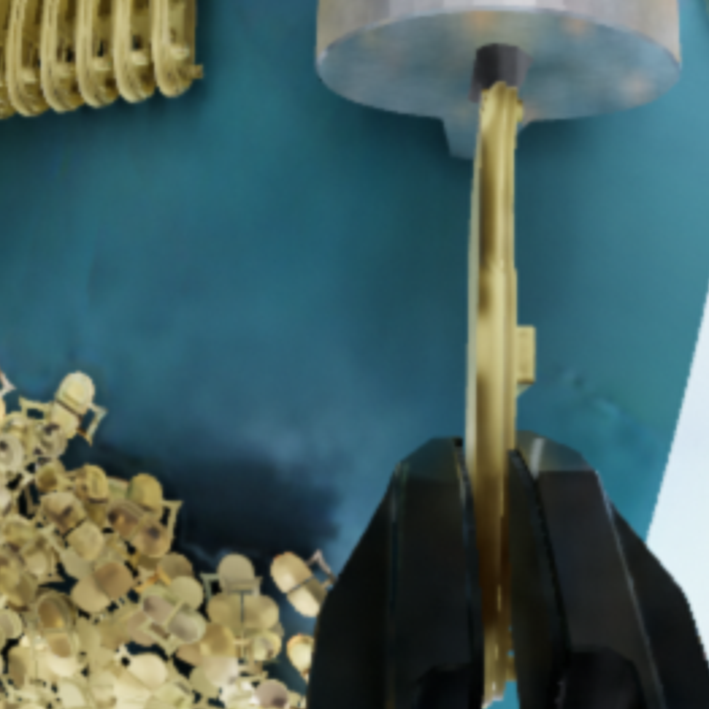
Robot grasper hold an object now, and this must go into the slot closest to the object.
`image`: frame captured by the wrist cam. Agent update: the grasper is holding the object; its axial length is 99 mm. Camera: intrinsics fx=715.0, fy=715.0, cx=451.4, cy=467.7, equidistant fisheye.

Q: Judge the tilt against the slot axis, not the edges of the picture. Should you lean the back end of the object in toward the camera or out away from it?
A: away

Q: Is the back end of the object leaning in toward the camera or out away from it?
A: toward
